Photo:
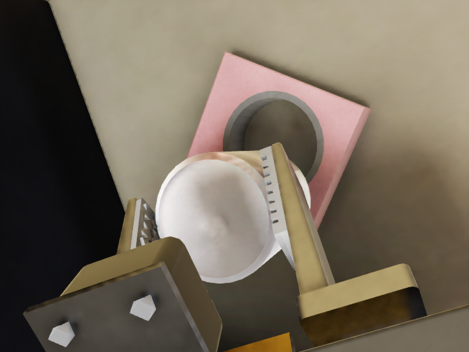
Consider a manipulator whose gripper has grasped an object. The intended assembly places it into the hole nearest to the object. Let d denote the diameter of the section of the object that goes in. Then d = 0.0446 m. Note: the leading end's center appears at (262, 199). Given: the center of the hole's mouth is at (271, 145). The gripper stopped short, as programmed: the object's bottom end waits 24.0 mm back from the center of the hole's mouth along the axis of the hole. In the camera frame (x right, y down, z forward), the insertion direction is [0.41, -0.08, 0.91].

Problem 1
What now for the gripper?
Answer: Tilt the object's tail end 5° away from the camera, pivoting on its leading end. Move the object 24.5 mm up in the image. Then guide it straight in.
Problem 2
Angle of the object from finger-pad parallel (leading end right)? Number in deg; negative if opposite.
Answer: 7
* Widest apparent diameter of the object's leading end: 99 px
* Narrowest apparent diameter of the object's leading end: 93 px
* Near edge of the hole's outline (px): (316, 135)
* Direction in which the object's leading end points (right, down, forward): [0.34, -0.06, 0.94]
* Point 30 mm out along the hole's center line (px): (247, 146)
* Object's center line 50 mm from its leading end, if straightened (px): (212, 216)
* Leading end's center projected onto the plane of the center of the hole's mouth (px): (279, 193)
